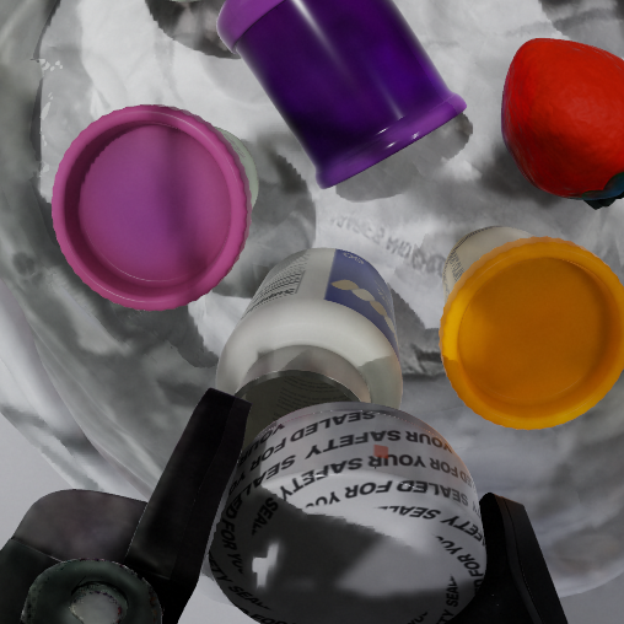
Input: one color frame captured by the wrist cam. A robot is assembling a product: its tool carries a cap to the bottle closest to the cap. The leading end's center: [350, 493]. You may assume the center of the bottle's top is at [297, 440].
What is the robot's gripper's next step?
Swing the cap's back end 5° towards the camera, pivoting on its leading end. Move the cap 11.0 mm left and 8.6 mm away from the camera. Then guide it straight on.
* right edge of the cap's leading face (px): [461, 505]
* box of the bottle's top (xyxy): [221, 370, 375, 501]
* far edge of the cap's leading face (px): [337, 564]
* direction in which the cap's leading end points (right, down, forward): [0.06, -0.52, 0.85]
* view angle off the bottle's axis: 34°
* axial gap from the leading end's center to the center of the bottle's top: 26.4 mm
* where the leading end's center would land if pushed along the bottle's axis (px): [354, 412]
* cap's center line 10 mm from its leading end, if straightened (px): [348, 535]
